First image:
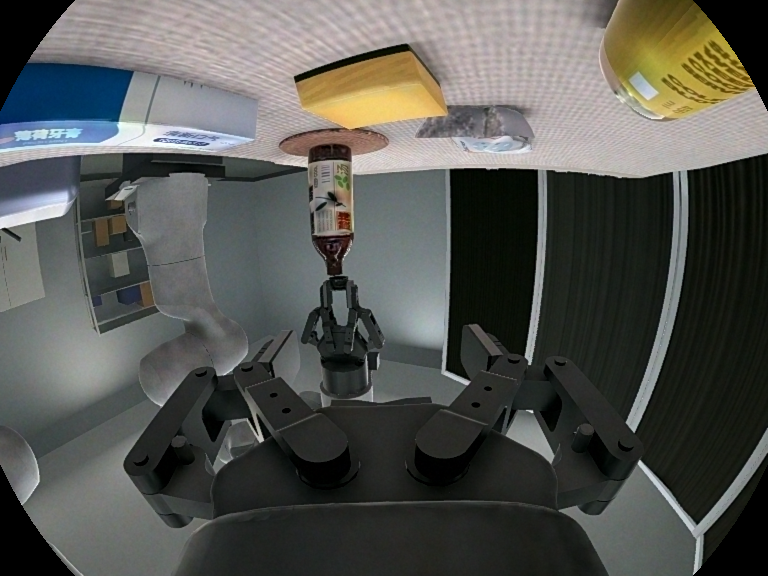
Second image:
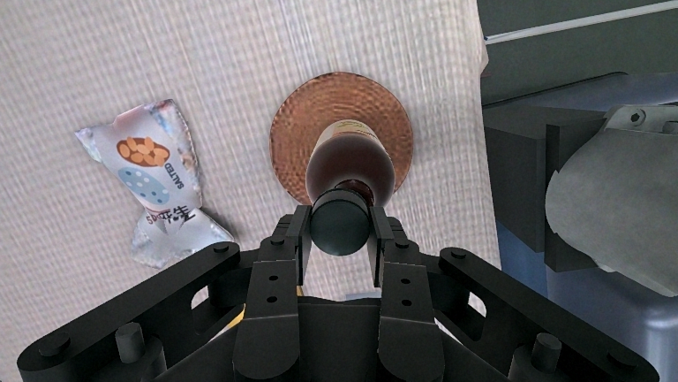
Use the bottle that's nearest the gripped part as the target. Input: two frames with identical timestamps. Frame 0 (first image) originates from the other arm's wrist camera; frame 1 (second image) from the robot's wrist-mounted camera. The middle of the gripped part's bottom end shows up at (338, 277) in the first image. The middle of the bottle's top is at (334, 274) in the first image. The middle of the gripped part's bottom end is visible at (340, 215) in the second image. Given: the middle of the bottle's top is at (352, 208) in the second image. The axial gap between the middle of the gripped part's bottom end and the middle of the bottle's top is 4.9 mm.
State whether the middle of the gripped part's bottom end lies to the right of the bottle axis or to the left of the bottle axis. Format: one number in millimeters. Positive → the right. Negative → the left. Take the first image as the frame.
5.3
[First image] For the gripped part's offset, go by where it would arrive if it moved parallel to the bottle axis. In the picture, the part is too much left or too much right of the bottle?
Too much right
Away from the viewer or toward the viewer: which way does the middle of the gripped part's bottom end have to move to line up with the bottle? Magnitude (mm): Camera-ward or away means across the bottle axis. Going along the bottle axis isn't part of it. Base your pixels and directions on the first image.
away, 3.9 mm
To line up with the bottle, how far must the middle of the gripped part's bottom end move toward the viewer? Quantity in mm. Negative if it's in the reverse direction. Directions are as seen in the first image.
-3.9
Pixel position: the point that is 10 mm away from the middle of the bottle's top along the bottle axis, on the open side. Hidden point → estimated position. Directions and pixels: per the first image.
(335, 280)
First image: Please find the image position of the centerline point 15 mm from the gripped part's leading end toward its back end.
(339, 287)
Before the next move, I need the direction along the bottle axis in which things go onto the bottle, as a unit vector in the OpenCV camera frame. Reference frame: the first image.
[-0.03, -0.97, -0.25]
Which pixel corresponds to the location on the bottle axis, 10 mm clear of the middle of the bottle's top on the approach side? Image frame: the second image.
(352, 215)
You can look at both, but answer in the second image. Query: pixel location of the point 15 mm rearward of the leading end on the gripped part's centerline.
(339, 227)
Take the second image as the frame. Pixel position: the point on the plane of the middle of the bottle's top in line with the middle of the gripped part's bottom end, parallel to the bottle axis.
(340, 211)
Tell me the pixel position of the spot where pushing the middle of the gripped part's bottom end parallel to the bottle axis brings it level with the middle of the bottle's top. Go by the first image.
(338, 274)
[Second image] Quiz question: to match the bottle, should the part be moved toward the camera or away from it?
Toward it
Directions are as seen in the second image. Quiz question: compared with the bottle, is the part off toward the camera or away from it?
Away from it
